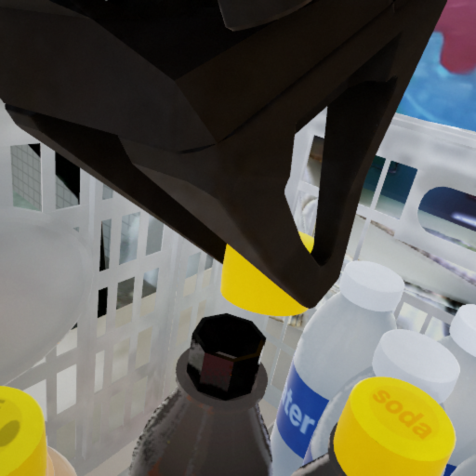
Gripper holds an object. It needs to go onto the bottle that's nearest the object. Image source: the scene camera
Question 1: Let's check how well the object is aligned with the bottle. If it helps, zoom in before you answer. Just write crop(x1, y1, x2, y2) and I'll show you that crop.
crop(130, 220, 310, 400)
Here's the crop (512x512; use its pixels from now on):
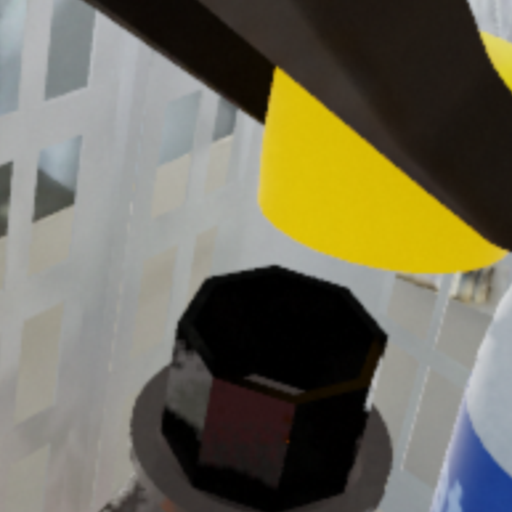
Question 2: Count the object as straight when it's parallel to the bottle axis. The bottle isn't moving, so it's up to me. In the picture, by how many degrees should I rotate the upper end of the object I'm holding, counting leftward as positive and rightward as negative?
-3°
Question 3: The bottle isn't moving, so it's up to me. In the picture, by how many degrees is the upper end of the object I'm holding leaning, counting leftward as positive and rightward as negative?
3°
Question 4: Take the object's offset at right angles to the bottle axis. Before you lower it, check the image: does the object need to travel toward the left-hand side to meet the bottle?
Yes
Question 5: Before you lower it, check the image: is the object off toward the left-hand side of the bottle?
No
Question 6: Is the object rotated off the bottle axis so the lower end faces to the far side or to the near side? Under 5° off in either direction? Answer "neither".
Near side
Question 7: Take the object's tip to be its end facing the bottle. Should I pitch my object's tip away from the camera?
Yes.
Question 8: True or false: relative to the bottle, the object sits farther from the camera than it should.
True
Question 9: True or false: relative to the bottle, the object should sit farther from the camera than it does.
False
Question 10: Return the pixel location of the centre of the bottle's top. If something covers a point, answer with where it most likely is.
[284, 329]
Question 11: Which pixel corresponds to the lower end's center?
[385, 213]
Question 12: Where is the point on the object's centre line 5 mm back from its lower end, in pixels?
[393, 170]
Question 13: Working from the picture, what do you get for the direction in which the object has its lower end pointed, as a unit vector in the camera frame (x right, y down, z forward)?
[-0.15, 0.95, 0.28]
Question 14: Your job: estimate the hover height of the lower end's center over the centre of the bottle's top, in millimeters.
14.1 mm
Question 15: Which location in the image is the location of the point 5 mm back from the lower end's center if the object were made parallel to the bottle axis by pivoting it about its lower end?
[395, 173]
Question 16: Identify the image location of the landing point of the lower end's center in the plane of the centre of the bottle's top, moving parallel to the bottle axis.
[360, 318]
